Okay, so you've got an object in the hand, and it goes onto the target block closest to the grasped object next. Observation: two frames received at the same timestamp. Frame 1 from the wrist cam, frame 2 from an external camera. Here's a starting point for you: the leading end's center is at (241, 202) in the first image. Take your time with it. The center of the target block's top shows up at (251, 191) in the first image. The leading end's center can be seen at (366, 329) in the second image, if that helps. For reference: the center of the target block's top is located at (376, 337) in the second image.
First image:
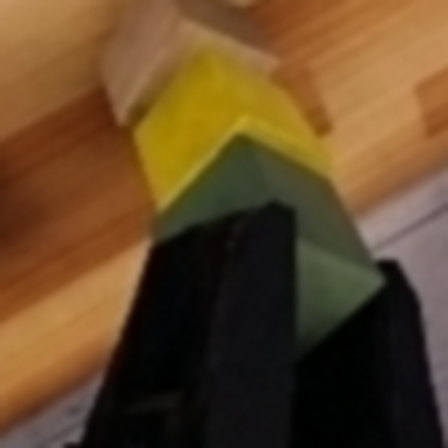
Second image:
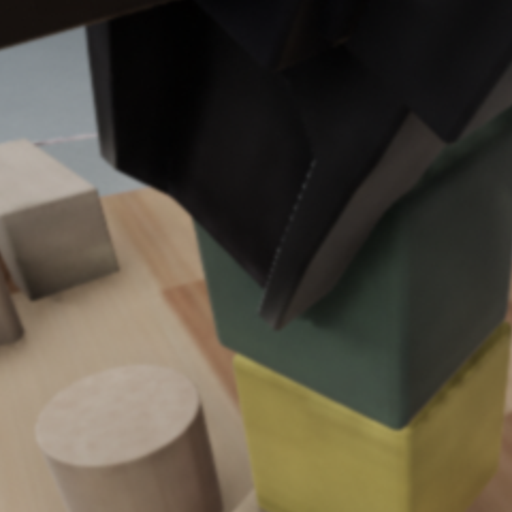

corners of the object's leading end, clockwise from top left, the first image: (239, 126), (332, 178), (243, 265), (144, 227)
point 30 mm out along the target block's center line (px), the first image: (310, 302)
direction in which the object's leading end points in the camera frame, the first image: [-0.31, -0.58, 0.76]
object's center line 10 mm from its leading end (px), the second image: (365, 262)
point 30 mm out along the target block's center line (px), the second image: (367, 110)
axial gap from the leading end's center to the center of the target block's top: 3.7 mm
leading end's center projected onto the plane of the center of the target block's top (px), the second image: (367, 353)
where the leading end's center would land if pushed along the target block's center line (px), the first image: (235, 190)

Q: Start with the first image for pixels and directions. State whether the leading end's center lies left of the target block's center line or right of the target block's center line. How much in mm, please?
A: left, 2.8 mm

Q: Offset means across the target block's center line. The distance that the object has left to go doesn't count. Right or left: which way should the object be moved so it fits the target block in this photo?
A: right

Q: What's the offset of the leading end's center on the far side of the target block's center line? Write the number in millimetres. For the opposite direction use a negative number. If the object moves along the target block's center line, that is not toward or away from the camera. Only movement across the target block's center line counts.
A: -2.6

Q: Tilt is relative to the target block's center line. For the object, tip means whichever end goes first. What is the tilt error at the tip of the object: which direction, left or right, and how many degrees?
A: Right, 5°

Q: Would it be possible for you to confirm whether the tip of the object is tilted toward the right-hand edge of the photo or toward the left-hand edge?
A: It is tilted toward the right-hand edge.
